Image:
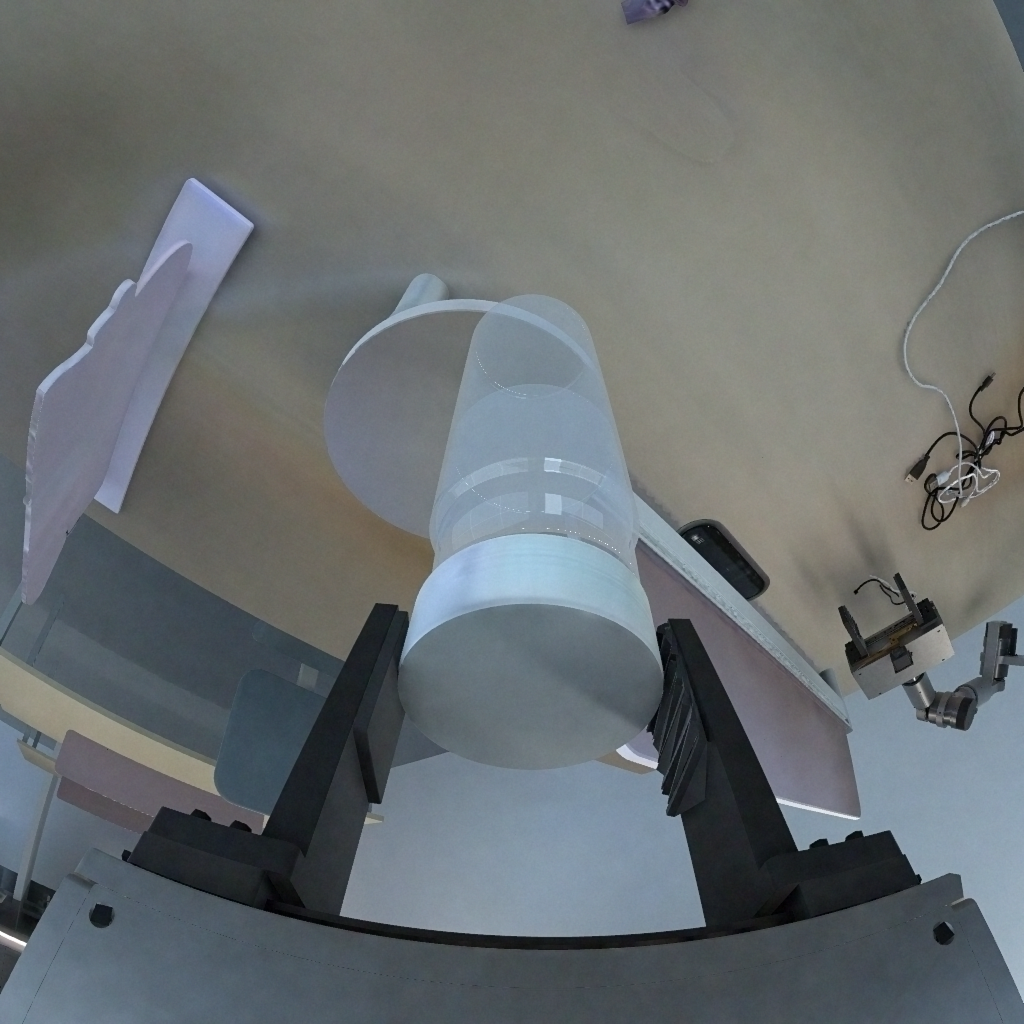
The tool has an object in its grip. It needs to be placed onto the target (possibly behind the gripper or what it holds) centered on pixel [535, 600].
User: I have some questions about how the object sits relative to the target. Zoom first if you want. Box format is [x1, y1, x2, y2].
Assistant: [370, 470, 710, 810]
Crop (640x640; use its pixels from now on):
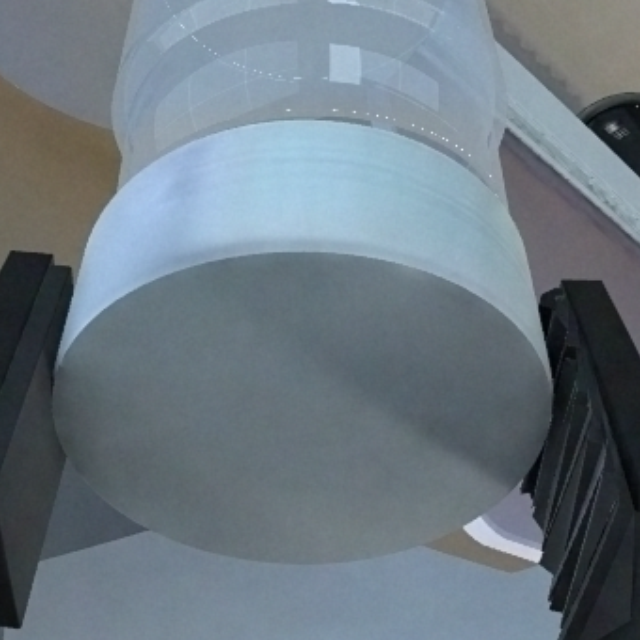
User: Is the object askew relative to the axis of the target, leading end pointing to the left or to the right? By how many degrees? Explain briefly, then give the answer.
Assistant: Leading end at (305, 305)
20 mm back along its center line: (304, 403)
If it were straight, that would be at (306, 421)
The difference has a component of 1.9 px to the left
At about 7.1 px/mm, that's 1.9 / 7.1 = 0.3 mm
Its back end leans asin(0.3 / 20) = 1° that way, so its leading end points to the right
Final answer: Right, 1°
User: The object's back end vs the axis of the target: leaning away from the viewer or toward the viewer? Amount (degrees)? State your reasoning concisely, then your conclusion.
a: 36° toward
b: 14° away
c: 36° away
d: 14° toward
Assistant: If it were straight, the object would be seen about 58° from end-on
It's seen about 44° from end-on
Its back end leans 58 - 44 = 14° toward the viewer, so its leading end points away from the viewer
Final answer: d
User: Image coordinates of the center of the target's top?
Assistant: (311, 246)
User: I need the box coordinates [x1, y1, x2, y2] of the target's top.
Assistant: [112, 110, 508, 343]
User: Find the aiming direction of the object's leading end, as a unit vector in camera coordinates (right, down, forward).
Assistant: [0.04, -0.52, 0.86]
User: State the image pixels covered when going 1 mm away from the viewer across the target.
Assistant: 3.6
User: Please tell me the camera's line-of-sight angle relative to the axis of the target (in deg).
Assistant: 54°
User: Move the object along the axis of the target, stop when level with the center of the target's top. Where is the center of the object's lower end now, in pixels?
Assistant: (304, 244)
